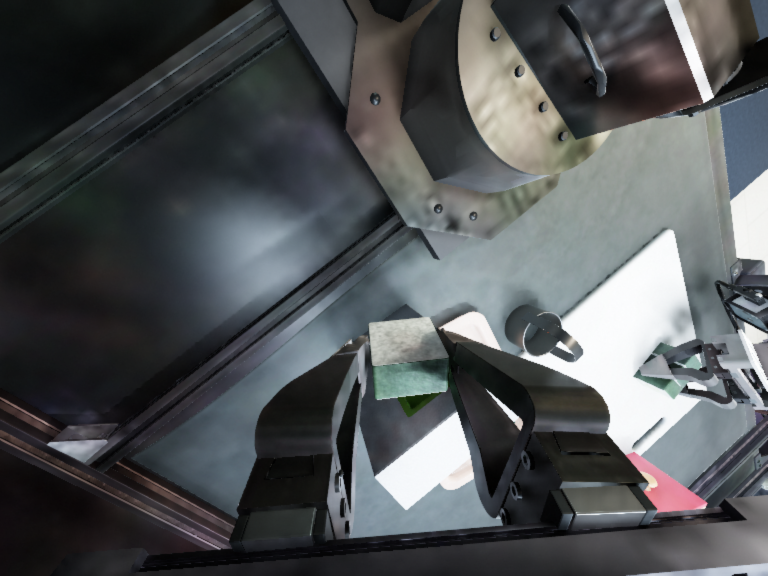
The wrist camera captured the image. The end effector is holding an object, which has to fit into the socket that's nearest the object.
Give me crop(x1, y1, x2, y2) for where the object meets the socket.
crop(260, 286, 550, 576)
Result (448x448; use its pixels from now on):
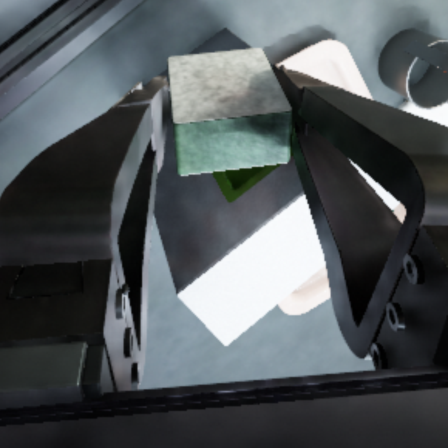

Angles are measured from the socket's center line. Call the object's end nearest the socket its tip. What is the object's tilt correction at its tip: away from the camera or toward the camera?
The tip needs 9° toward the camera.

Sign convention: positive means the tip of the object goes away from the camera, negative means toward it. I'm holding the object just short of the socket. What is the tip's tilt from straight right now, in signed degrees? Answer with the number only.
9

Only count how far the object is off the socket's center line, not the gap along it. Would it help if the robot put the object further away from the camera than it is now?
Yes

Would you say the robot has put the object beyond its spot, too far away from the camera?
No

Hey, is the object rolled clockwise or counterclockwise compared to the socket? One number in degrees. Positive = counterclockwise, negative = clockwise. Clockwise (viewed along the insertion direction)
-14

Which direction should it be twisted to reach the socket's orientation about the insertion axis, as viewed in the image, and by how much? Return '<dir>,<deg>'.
counterclockwise,14

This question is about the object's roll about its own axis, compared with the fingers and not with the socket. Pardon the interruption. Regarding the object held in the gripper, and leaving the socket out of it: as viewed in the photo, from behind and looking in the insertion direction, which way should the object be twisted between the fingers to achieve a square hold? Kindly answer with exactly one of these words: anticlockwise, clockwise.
clockwise

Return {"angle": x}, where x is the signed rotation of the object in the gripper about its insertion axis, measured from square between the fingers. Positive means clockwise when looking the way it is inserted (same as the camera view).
{"angle": -3}

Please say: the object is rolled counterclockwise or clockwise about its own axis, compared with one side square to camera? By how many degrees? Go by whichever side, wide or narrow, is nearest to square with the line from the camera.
Counterclockwise, 9 degrees
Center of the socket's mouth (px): x=250, y=136
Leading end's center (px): x=224, y=130
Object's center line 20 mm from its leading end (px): x=222, y=83
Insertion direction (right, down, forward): [0.50, 0.79, 0.35]
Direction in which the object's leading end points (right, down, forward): [0.06, 0.91, 0.41]
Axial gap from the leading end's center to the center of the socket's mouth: 29.5 mm
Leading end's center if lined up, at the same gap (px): x=218, y=88
